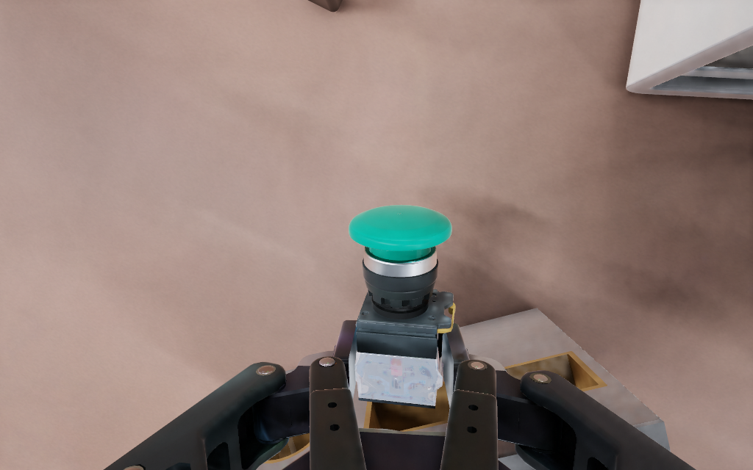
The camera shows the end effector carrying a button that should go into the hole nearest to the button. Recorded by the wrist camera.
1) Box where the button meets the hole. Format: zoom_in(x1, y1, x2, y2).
zoom_in(190, 50, 610, 470)
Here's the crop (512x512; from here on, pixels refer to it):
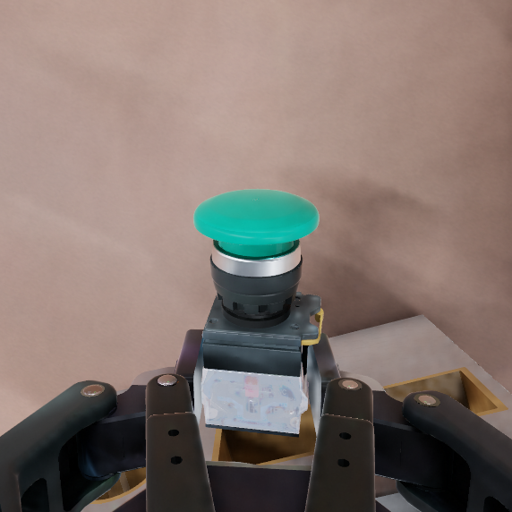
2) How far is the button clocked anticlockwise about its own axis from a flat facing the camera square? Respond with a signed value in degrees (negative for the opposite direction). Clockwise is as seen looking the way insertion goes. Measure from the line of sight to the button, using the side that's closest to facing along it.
-6
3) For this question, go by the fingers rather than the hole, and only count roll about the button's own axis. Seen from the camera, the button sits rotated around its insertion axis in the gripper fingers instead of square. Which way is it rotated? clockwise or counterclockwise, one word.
clockwise
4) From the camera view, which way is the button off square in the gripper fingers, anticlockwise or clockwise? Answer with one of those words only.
clockwise
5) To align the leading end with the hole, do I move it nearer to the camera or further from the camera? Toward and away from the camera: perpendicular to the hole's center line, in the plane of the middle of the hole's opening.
Further
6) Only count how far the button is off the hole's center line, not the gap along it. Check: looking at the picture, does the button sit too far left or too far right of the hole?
Too far left
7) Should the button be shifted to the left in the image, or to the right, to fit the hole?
It should be shifted to the right.
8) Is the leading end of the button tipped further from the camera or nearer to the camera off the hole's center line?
Further
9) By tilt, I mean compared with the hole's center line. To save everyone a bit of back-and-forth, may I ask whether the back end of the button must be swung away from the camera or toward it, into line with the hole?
Away
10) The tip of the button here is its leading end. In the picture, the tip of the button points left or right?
left
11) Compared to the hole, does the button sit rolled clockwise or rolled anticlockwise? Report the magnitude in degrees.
Clockwise, 9°
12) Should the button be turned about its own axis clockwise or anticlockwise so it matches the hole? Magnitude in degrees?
Anticlockwise, 9°
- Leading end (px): [256, 405]
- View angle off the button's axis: 48°
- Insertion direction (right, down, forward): [0.27, 0.96, 0.10]
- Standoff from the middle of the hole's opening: 15 mm
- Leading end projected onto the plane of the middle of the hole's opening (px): [266, 441]
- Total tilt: 21°
